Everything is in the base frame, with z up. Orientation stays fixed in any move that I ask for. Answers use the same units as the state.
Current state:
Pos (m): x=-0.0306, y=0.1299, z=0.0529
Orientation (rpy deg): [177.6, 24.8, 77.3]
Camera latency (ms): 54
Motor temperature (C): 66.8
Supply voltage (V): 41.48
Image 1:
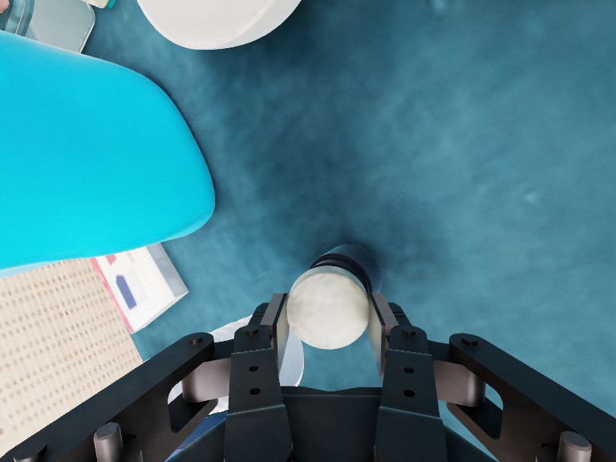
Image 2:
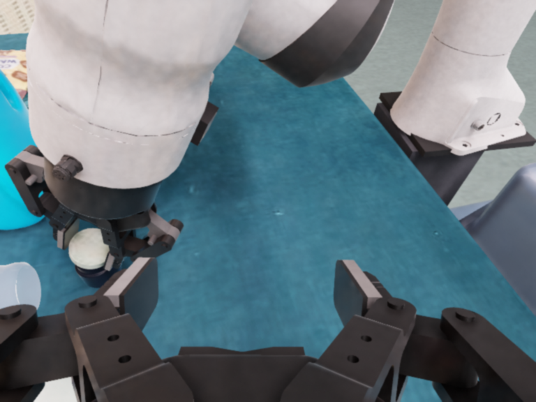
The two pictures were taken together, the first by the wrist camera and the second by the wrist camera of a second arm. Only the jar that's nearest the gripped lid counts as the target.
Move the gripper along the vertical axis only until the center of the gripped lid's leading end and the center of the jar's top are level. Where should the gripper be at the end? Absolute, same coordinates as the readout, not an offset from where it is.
x=-0.0306, y=0.1299, z=0.0431
